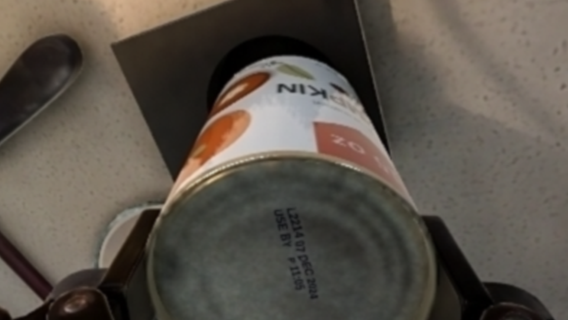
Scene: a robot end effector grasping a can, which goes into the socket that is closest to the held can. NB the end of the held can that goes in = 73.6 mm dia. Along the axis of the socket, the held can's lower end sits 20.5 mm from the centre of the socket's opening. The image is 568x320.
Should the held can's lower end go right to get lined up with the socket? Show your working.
Leading end at (286, 131), socket at (274, 108)
Gap along the axis ≈ 20.5 mm
Pushed straight in, it lands at (291, 116)
Its miss has a component of 18.6 px right
Scale that way ≈ 1.91 px/mm
Offset = 18.6 / 1.91 = 9.7 mm
=> no

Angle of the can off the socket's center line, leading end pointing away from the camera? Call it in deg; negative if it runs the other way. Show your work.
Leading end at (286, 131)
50 mm back along its center line: (286, 178)
If it were straight, that would be at (269, 182)
The difference has a component of 9.6 px toward the camera
At about 2.26 px/mm, that's 9.6 / 2.26 = 4.2 mm
Its back end leans asin(4.2 / 50) = 5° that way, so its leading end points away from the camera
=> 5
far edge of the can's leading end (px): (262, 194)
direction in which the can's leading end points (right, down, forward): [0.08, -0.43, 0.90]
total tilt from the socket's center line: 8°
